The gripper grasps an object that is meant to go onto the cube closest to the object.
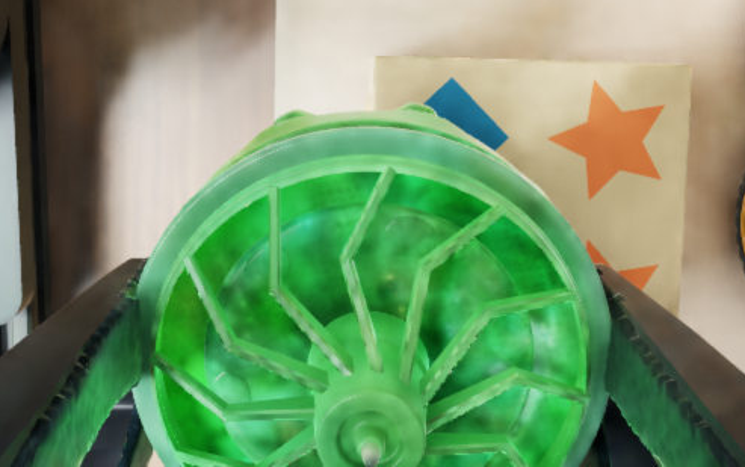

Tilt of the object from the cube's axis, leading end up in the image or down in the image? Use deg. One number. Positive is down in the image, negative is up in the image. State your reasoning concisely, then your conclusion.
Leading end at (365, 280)
30 mm back along its center line: (369, 413)
If it were straight, that would be at (369, 370)
The difference has a component of 45.1 px down in the image
At about 10.37 px/mm, that's 45.1 / 10.37 = 4.3 mm
Its tail end leans asin(4.3 / 30) = 8° that way, so its leading end points up in the image
Final answer: -8

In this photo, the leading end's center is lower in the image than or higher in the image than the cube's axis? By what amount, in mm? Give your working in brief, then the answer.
Leading end at (365, 280), cube at (526, 217)
Gap along the axis ≈ 21.3 mm
Pushed straight on, it lands at (363, 242)
Its miss has a component of 25.8 px down in the image
Scale that way ≈ 6.3 px/mm
Offset = 25.8 / 6.3 = 4.1 mm
Final answer: lower, 4.1 mm

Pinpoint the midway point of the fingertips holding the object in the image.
(367, 299)

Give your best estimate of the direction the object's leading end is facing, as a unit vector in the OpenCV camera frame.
[0.04, -0.21, 0.98]

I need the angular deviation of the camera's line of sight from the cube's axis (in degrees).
17°
